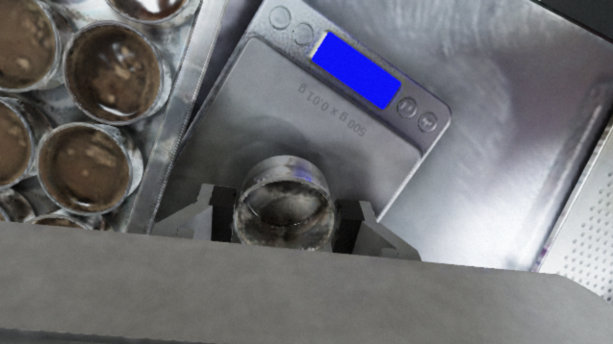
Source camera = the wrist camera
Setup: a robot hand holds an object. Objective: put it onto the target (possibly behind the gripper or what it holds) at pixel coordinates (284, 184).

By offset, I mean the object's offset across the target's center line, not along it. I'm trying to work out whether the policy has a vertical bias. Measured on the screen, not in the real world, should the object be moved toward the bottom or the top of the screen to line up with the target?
Top
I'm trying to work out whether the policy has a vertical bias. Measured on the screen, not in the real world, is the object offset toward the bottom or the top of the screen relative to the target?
Bottom
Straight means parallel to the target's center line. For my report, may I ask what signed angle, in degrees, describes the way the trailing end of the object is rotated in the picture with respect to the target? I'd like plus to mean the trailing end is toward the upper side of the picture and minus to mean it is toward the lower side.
-19.8°
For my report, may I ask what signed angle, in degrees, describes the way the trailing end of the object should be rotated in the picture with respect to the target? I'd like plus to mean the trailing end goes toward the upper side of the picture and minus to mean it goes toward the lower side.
+19.8°
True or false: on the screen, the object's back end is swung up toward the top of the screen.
False
